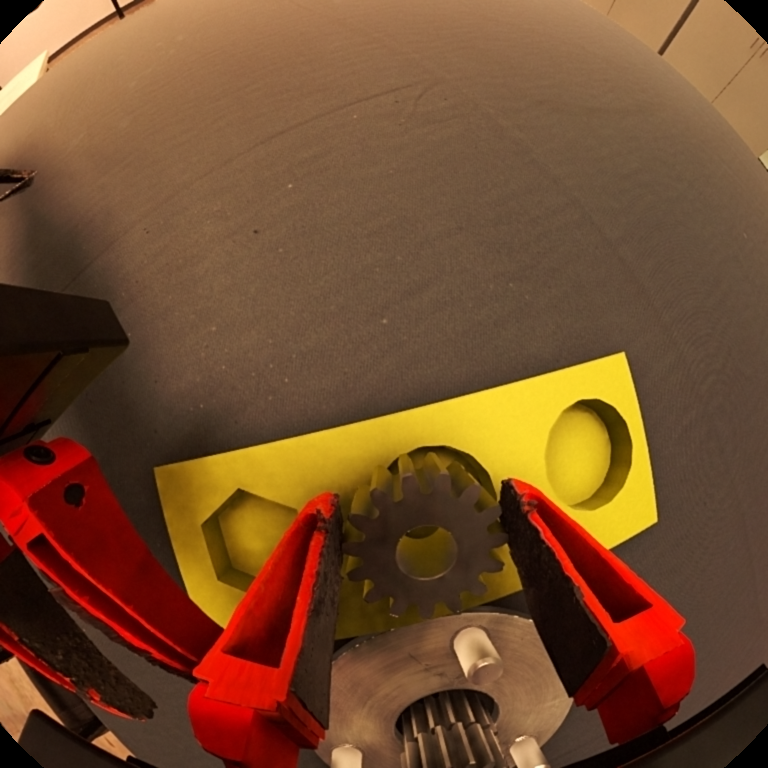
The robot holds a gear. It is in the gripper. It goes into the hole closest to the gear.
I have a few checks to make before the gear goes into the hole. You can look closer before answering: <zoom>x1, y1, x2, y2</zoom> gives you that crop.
<zoom>260, 380, 540, 660</zoom>
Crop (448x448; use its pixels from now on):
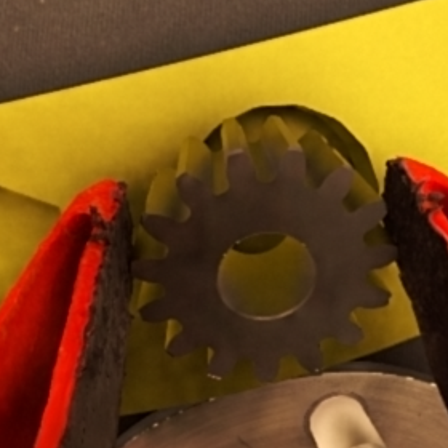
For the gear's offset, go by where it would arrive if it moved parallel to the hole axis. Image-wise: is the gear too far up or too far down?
Too far down
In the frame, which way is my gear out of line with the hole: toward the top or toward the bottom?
bottom
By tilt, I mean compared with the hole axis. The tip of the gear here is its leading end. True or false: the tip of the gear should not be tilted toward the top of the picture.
True
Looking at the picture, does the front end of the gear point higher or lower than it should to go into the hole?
higher
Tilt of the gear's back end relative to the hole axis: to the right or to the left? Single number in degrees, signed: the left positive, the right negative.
2
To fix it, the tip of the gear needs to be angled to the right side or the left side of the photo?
It needs to be angled to the left side.
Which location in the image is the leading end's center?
(253, 219)
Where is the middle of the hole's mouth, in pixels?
(280, 206)
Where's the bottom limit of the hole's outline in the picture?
(279, 302)
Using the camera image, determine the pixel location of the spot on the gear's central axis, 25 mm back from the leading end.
(266, 275)
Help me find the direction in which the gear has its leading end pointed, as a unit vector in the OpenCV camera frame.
[0.01, 0.01, 1.00]
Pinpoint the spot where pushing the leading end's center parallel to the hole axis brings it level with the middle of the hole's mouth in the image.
(249, 213)
